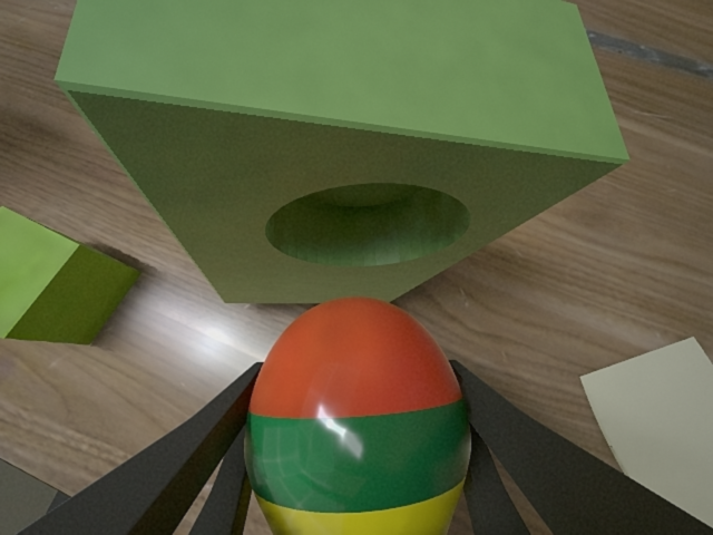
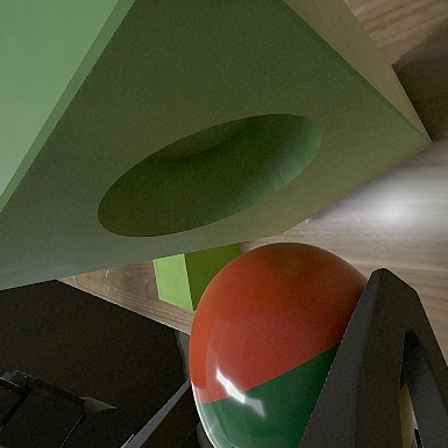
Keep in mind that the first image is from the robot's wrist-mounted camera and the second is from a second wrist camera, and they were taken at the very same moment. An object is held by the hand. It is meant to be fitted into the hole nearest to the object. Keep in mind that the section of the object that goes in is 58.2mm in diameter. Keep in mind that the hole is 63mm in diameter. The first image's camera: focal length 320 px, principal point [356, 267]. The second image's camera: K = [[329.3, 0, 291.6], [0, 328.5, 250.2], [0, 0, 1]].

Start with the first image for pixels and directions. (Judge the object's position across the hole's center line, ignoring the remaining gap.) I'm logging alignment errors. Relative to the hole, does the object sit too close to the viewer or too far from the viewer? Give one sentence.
It sits too far from the viewer.
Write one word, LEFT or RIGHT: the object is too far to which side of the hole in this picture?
LEFT
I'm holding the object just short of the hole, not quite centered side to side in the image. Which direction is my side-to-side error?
Leftward.
